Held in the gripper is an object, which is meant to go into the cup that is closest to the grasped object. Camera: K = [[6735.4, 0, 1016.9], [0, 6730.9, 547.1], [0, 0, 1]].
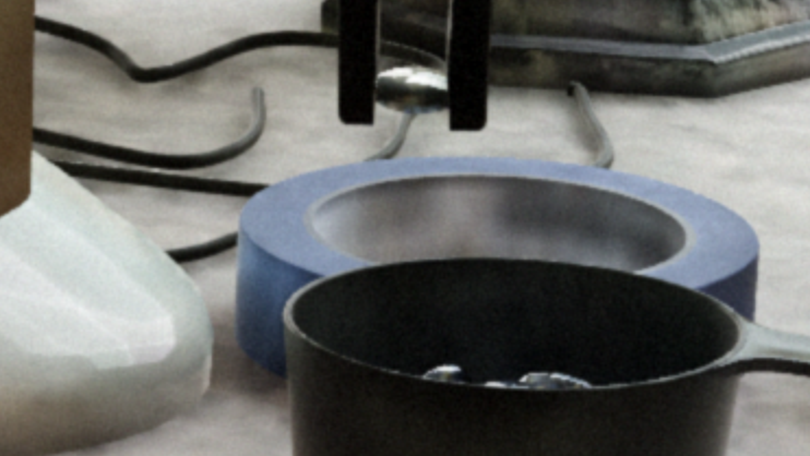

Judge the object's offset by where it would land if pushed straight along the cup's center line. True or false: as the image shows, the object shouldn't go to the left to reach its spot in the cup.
True
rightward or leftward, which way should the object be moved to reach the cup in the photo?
rightward
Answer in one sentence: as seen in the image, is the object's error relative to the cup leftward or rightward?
Its error is leftward.
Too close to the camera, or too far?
Too far.
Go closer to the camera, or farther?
Closer.
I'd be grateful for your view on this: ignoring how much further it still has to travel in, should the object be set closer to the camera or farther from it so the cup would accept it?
closer
